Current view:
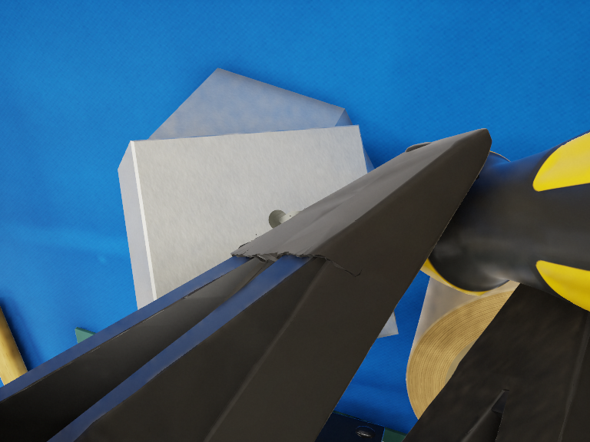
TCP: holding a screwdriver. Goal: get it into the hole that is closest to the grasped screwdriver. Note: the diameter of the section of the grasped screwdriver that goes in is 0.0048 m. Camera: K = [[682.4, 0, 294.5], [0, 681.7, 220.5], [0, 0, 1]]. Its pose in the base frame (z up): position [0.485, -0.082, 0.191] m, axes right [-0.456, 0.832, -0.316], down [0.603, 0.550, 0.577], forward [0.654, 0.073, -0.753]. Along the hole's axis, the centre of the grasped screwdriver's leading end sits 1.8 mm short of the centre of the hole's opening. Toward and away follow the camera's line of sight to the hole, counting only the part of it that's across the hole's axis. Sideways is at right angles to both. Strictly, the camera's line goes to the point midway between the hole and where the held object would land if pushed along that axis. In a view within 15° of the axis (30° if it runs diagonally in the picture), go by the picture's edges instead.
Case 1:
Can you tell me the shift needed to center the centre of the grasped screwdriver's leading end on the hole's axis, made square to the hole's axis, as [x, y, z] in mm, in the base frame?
[-0.1, -0.4, -0.1]
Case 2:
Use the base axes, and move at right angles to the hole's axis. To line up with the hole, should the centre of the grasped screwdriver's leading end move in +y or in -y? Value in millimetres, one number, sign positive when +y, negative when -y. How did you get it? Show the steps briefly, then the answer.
Move down in the image ≈ -0.4 mm, along [0.32, 0.88, 0.35]
Move away from the camera ≈ 0.0 mm, along [-0.38, 0.46, -0.80]
y: -0.4 × 0.88 + 0.0 × 0.46 = -0.4 mm
So: -0.4
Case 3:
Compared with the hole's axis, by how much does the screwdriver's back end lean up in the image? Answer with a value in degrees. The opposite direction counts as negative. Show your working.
Leading end at (281, 220)
50 mm back along its center line: (370, 222)
If it were straight, that would be at (364, 176)
The difference has a component of 43.4 px down in the image
At about 5.01 px/mm, that's 43.4 / 5.01 = 8.7 mm
Its back end leans asin(8.7 / 50) = 10° that way, so its leading end points up in the image
So: -10
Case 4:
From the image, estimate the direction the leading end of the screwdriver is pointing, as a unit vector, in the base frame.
[0.77, -0.25, -0.58]
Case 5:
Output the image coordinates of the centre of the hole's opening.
(278, 220)
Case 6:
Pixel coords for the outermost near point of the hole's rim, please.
(269, 224)
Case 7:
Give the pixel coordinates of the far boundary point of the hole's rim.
(287, 215)
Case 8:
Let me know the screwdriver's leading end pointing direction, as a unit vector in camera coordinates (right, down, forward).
[-0.37, -0.01, 0.93]
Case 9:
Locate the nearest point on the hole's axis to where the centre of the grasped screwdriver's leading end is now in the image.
(280, 218)
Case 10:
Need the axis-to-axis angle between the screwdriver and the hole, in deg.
11
